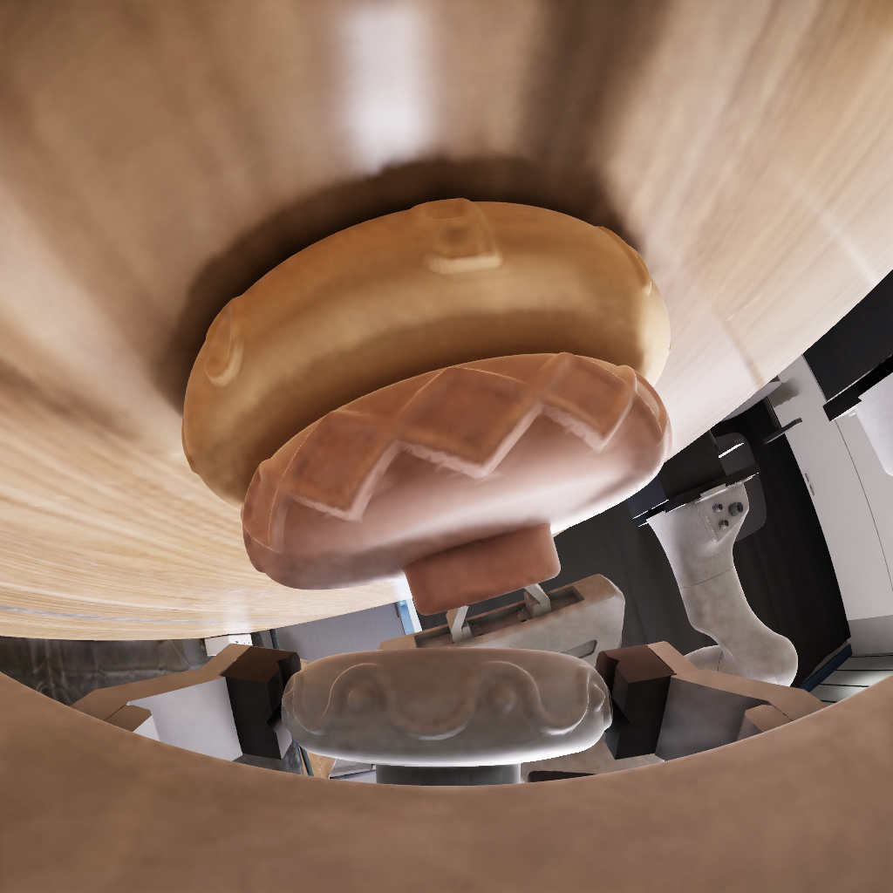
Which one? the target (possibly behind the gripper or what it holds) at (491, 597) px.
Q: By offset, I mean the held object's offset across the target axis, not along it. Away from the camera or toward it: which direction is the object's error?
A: Away from the camera.
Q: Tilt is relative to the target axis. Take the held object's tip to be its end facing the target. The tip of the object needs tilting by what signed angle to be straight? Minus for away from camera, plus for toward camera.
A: +20.1°
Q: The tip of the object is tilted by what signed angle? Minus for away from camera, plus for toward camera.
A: -20.1°
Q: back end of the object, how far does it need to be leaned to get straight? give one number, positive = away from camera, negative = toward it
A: +20.1°
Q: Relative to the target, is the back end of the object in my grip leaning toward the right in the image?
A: No
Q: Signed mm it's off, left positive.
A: 12 mm
